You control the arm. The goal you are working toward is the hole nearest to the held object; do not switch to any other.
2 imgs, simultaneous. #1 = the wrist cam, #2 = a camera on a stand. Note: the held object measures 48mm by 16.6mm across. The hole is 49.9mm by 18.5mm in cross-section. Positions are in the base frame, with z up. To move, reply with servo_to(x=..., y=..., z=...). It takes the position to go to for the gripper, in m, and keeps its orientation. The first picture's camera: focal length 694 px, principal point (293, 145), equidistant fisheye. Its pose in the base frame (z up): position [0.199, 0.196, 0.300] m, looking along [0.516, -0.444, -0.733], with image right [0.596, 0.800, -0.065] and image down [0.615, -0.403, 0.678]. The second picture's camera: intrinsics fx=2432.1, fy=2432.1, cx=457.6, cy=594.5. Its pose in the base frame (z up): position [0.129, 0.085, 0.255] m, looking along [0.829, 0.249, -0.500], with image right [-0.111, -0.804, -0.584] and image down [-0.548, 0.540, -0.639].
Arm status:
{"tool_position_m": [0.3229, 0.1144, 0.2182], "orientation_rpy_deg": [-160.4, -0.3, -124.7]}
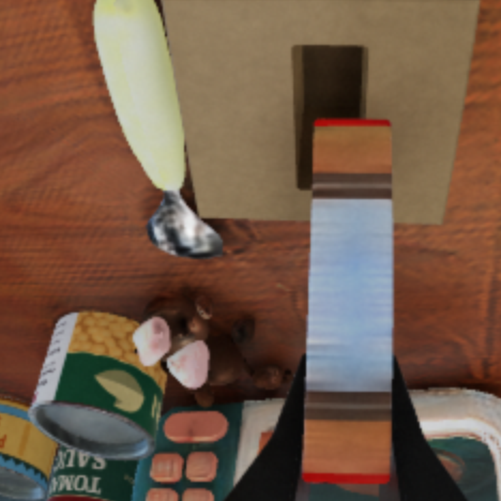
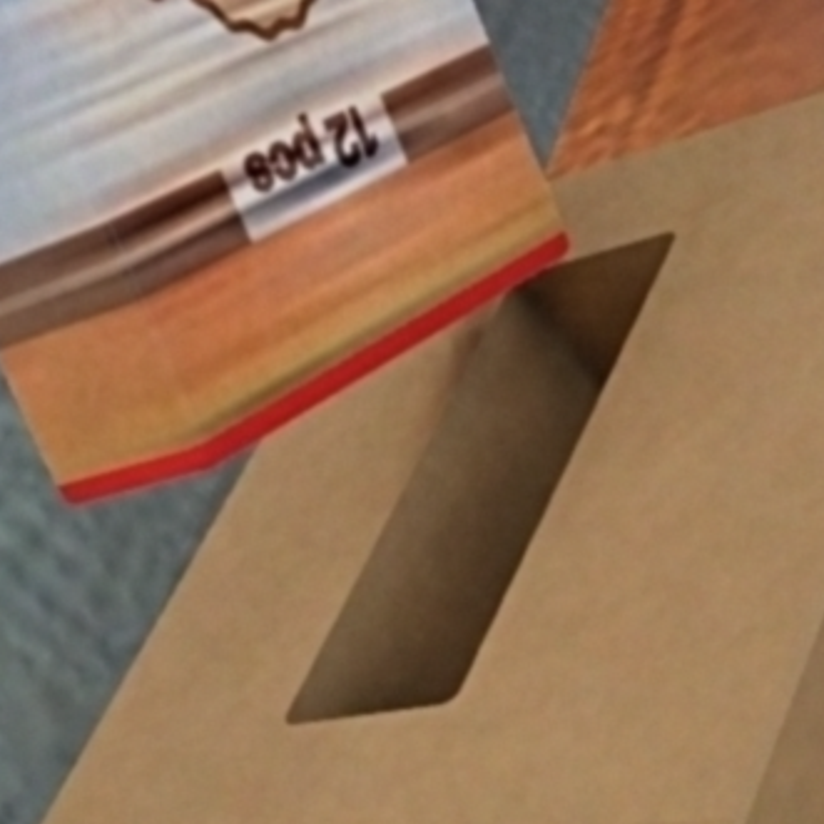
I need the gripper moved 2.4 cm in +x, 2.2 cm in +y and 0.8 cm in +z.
servo_to(x=0.3469, y=0.1364, z=0.2262)
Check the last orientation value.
[-160.4, -0.3, -124.7]
